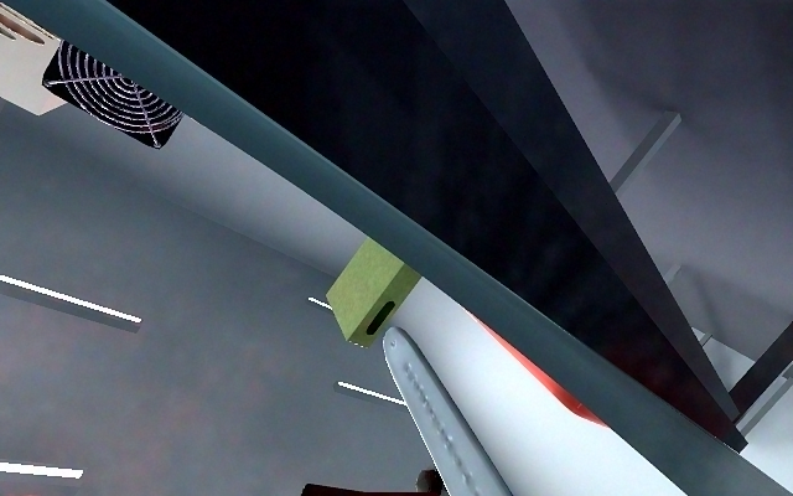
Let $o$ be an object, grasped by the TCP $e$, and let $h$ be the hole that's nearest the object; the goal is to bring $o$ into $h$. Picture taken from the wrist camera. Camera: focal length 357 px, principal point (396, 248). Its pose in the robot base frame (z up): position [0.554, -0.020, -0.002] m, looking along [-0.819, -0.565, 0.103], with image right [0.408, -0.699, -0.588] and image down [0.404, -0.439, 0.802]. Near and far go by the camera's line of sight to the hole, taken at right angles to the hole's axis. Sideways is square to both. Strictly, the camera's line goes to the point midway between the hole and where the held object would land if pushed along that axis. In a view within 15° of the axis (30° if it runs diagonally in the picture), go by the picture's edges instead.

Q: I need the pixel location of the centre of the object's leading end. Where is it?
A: (388, 332)

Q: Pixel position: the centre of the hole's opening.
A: (380, 318)

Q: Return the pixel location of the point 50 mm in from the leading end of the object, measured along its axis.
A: (427, 401)

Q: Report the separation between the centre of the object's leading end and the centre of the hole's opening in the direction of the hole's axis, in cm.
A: 1.8 cm

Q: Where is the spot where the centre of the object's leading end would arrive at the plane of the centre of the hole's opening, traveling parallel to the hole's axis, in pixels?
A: (376, 313)

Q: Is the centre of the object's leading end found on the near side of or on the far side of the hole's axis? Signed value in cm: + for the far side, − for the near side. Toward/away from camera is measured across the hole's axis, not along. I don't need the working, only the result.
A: -0.4

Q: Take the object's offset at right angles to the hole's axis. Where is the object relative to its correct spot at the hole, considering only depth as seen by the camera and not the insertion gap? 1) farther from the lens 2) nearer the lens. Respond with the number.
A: 2

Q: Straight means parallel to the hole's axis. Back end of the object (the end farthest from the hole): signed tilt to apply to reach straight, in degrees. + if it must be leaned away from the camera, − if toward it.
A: 3°

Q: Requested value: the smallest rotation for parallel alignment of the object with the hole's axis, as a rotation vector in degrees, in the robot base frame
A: [0, 1, -4]

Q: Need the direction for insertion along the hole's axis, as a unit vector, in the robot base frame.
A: [-1.00, -0.01, 0.00]

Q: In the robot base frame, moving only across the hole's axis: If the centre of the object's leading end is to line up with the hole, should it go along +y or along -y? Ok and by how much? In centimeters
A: -y, 0.4 cm

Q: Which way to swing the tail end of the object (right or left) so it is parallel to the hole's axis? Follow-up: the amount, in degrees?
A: Right, 2 degrees

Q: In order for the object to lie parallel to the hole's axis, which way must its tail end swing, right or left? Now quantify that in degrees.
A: Right, 2 degrees
